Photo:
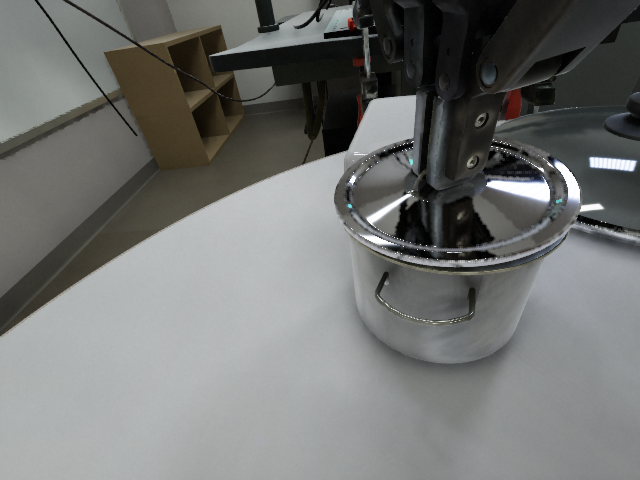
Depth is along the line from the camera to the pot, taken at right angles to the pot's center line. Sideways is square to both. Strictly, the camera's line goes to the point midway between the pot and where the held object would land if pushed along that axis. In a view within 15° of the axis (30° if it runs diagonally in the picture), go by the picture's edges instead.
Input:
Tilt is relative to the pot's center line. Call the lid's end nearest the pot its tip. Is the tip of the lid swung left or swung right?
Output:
It's swung right.
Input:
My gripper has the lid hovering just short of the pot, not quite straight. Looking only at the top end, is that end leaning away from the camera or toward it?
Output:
Toward the camera.
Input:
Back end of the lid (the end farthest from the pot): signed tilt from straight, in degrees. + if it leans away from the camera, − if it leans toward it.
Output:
-3.6°
